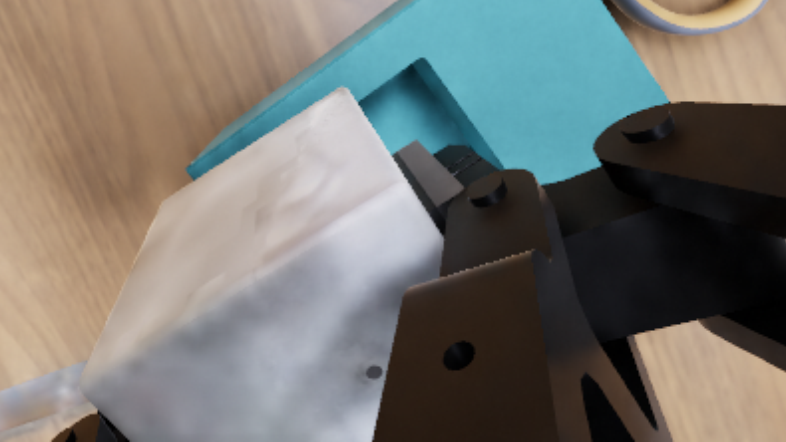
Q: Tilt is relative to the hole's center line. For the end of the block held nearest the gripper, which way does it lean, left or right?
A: right

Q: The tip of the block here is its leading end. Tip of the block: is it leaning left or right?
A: Left.

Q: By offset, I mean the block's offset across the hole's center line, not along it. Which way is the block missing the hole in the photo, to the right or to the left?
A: It's missing it to the left.

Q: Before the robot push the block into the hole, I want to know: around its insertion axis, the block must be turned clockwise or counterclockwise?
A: Counterclockwise

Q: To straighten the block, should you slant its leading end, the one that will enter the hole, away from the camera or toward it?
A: away
